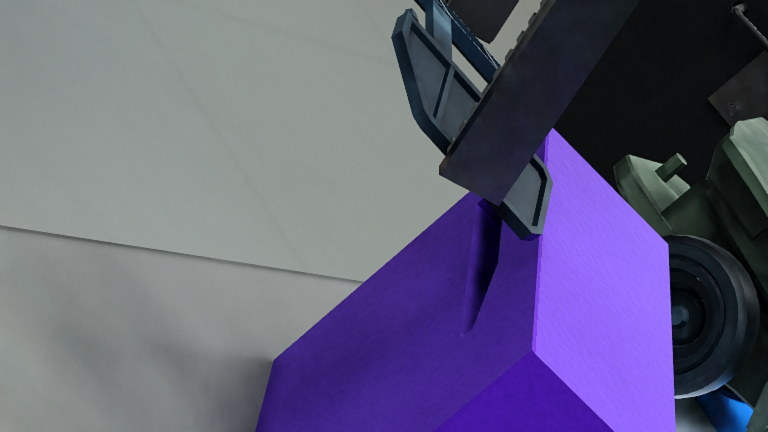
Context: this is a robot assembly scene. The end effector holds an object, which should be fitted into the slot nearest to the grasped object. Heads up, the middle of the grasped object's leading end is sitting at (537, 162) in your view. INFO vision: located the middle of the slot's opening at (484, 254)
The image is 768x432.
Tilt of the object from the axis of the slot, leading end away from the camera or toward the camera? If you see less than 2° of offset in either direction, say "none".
away
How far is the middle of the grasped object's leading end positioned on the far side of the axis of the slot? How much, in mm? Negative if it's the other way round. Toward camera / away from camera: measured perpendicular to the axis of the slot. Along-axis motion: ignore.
-7.6
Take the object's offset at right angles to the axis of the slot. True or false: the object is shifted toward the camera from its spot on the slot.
True
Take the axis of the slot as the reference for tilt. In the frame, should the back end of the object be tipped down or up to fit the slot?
down
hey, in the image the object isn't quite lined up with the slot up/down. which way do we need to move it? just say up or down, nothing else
down
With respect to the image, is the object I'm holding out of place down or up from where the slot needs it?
up
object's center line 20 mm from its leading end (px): (472, 89)
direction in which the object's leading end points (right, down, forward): [0.64, 0.69, 0.34]
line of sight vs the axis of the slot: 74.7°
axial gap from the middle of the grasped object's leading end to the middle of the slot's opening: 7.5 mm
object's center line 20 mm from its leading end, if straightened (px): (466, 90)
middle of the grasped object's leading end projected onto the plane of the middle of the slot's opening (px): (564, 189)
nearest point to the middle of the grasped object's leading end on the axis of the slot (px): (457, 228)
